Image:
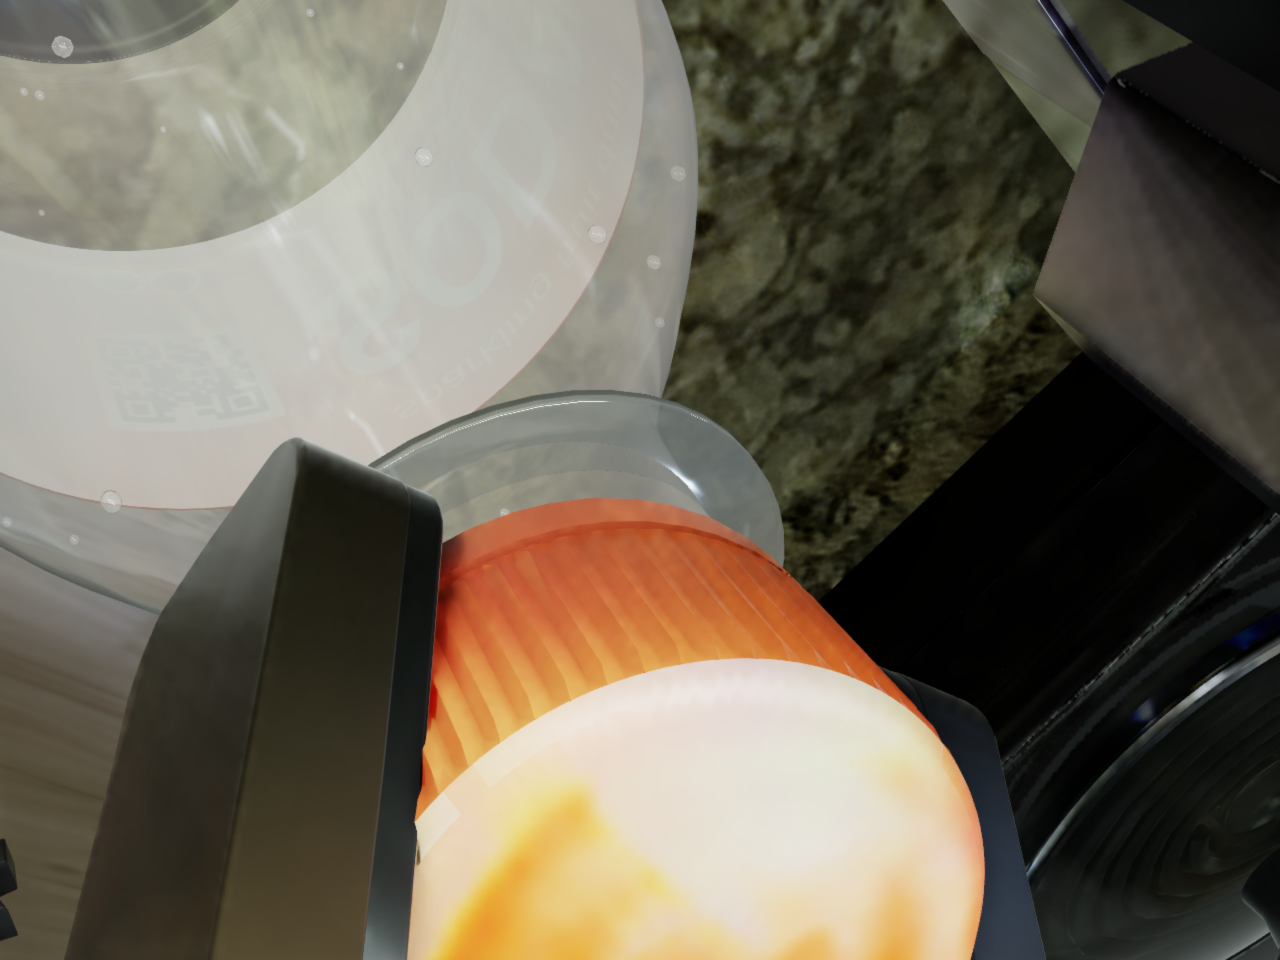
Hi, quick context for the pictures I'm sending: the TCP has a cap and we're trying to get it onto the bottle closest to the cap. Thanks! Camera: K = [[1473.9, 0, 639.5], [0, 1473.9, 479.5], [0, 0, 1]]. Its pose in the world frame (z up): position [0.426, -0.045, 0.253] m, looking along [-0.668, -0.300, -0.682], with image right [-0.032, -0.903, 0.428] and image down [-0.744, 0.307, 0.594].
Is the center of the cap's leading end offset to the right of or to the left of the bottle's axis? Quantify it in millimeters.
0.8 mm left
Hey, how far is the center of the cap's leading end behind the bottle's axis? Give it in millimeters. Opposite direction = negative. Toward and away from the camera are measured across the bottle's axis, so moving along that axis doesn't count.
-0.6
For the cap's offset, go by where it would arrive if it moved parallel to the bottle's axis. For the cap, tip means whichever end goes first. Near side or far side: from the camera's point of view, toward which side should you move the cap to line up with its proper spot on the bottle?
Far side
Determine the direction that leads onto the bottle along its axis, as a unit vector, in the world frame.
[0.00, 0.00, -1.00]
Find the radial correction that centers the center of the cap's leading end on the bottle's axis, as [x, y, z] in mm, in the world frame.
[-0.4, -0.9, 0.0]
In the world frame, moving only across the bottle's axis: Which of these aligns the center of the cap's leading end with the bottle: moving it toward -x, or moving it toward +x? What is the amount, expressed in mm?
0.4 mm -x
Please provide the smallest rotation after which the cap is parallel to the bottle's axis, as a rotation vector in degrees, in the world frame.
[5, -19, 0]
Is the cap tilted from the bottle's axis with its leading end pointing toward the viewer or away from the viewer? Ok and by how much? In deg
19 degrees away
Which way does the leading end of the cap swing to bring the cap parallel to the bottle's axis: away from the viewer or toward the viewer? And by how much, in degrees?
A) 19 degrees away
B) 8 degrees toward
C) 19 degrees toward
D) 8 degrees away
C
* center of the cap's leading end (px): (573, 768)
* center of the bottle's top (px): (527, 654)
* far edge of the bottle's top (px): (607, 801)
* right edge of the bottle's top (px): (784, 510)
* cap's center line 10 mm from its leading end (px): (636, 884)
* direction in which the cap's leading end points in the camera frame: [-0.32, -0.35, 0.88]
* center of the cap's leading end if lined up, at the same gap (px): (590, 767)
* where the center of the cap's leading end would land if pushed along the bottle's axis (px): (511, 655)
